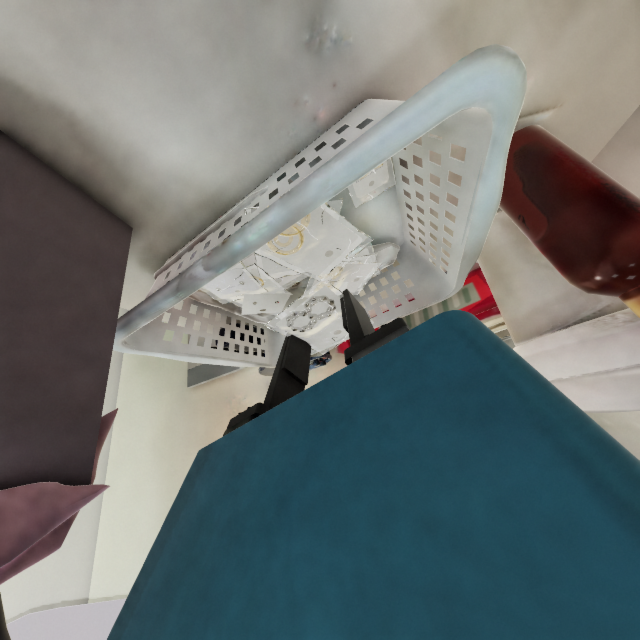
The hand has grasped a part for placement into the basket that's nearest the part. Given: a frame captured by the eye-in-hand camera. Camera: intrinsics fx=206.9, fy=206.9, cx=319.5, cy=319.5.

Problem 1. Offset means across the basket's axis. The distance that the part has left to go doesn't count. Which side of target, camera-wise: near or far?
Near.

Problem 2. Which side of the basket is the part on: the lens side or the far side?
the lens side

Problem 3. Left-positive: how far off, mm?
-2.5 mm

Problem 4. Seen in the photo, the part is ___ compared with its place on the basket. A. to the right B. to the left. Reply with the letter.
A

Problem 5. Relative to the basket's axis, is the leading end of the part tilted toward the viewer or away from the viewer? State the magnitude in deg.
away, 17 degrees

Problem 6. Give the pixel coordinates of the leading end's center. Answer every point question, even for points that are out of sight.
[325, 323]

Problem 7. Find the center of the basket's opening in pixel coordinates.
[319, 314]

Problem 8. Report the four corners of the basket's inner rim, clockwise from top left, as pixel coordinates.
[112, 346], [508, 75], [452, 294], [278, 366]

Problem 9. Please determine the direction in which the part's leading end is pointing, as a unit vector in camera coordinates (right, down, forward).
[-0.20, -0.73, 0.65]

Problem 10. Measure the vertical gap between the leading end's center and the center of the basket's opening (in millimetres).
13.5 mm

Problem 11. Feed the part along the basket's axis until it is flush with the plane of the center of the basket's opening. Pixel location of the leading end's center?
[320, 309]
